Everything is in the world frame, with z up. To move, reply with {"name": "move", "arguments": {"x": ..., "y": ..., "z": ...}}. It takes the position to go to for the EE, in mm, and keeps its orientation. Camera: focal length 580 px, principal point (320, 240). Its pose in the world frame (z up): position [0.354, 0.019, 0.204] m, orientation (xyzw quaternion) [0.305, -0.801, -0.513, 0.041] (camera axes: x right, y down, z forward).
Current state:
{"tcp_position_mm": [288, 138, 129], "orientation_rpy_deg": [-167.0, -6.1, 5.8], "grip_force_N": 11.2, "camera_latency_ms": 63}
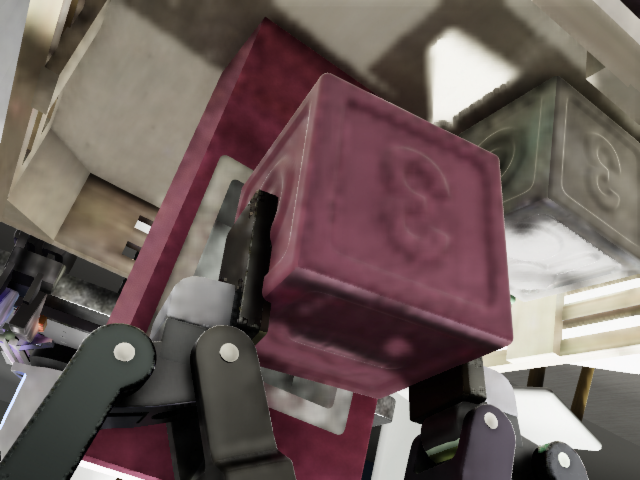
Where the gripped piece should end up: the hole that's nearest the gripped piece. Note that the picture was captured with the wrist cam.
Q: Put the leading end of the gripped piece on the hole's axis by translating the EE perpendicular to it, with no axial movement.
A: {"name": "move", "arguments": {"x": 290, "y": 138, "z": 127}}

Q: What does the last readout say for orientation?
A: [-167.0, -6.1, 5.8]
